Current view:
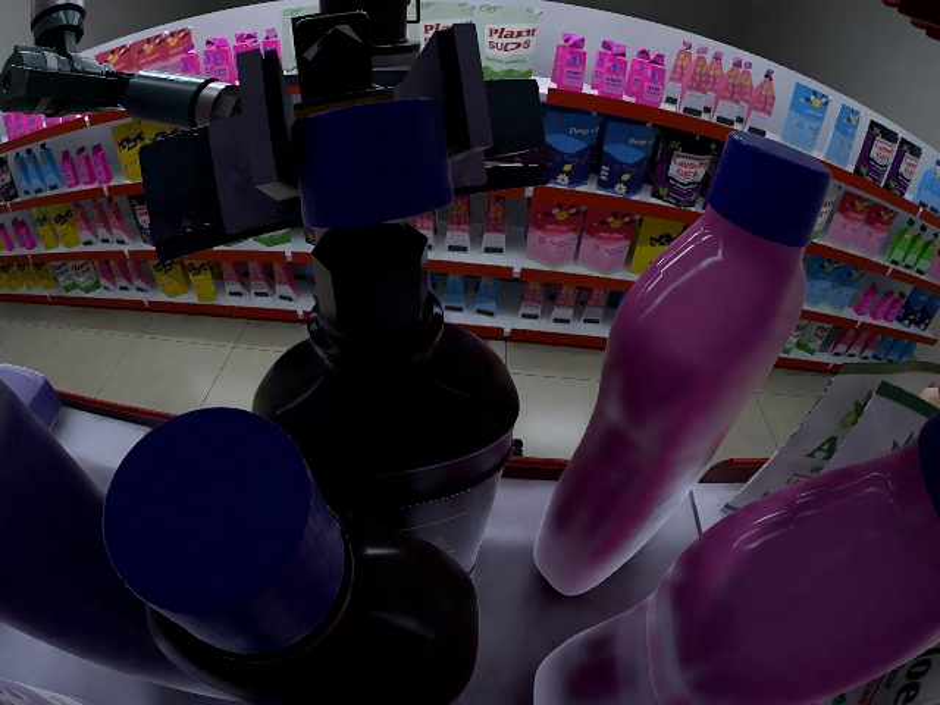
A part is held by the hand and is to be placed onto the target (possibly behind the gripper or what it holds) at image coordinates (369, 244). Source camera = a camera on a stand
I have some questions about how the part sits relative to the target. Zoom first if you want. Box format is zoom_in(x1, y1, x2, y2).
zoom_in(270, 90, 520, 340)
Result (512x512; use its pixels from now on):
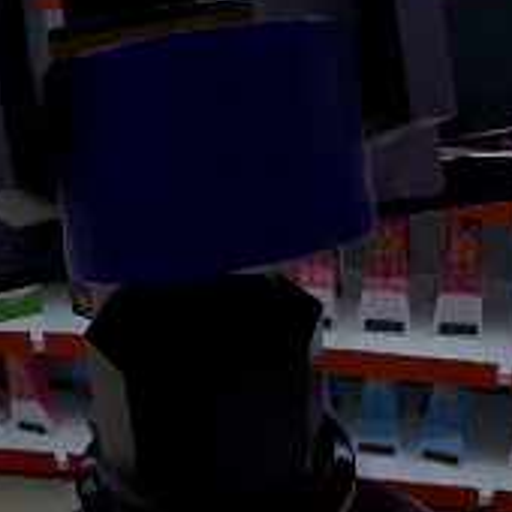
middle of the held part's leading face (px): (222, 243)
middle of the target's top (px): (204, 318)
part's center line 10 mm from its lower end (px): (206, 136)
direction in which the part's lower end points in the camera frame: [0.09, 0.87, 0.49]
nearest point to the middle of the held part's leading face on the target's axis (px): (200, 248)
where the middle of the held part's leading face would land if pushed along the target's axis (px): (225, 312)
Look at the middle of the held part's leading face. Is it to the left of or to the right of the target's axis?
right
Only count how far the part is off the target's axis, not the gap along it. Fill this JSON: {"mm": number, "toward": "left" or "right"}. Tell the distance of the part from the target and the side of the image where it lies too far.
{"mm": 2.0, "toward": "right"}
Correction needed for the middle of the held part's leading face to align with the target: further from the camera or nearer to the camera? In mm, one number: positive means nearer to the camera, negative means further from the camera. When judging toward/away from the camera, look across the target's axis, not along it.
0.7
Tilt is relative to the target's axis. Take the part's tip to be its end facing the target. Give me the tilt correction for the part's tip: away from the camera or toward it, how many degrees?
Away from the camera, 16°
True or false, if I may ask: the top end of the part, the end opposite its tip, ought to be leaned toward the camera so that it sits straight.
True
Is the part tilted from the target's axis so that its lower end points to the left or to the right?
right
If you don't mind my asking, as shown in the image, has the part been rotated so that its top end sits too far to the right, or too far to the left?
Its top end sits 6° too far to the left.
